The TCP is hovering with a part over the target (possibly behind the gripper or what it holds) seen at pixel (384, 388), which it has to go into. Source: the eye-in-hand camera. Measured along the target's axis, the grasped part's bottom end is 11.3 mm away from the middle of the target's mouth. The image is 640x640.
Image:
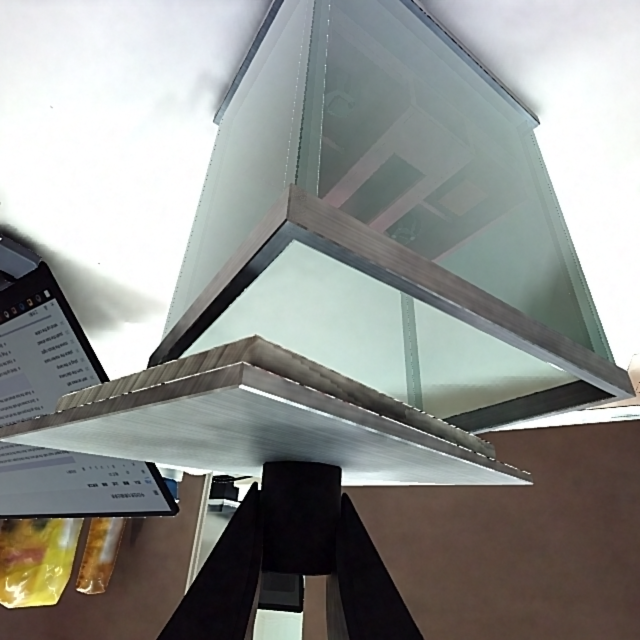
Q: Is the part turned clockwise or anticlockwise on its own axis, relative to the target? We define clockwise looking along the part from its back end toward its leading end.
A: Clockwise
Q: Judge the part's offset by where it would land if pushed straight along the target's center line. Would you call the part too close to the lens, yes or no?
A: Yes
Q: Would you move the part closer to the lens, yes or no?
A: No
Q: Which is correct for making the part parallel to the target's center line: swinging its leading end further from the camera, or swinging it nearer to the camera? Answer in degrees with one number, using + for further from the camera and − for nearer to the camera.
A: 5
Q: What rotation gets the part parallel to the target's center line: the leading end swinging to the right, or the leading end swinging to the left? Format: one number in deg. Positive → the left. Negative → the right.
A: 1
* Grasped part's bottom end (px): [304, 422]
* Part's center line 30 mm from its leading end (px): [296, 546]
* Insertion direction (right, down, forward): [0.04, -0.86, 0.51]
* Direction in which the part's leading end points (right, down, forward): [0.05, -0.90, 0.43]
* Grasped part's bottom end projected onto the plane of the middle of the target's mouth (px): [307, 383]
